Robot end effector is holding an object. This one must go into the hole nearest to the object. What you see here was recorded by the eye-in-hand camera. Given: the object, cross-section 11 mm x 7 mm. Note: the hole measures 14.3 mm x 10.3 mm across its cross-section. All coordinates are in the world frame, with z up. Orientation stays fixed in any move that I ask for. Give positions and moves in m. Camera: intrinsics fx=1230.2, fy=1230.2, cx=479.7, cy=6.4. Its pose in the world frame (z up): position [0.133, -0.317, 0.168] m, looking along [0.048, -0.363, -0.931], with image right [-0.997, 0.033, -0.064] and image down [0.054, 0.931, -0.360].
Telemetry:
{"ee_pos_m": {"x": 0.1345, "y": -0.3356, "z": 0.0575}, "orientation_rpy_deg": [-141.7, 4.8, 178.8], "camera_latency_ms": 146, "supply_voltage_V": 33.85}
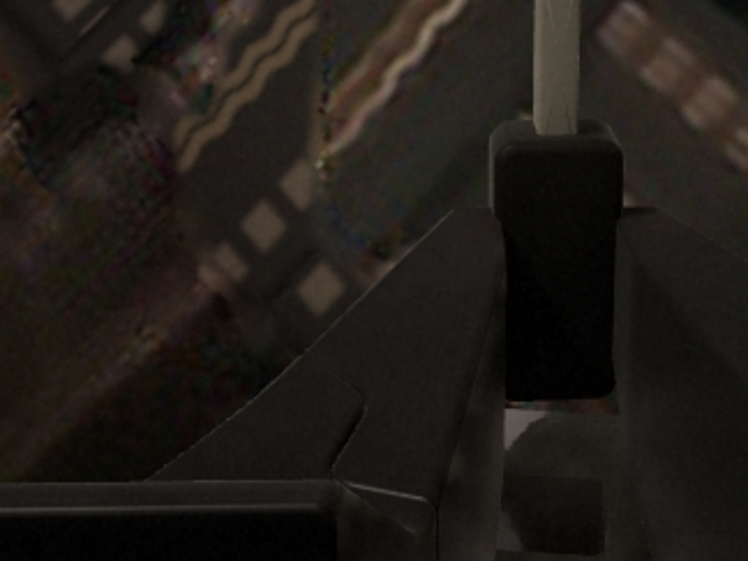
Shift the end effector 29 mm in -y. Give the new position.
{"x": 0.1345, "y": -0.3646, "z": 0.0575}
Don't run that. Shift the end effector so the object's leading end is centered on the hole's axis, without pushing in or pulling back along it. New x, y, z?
{"x": 0.1371, "y": -0.3304, "z": 0.0657}
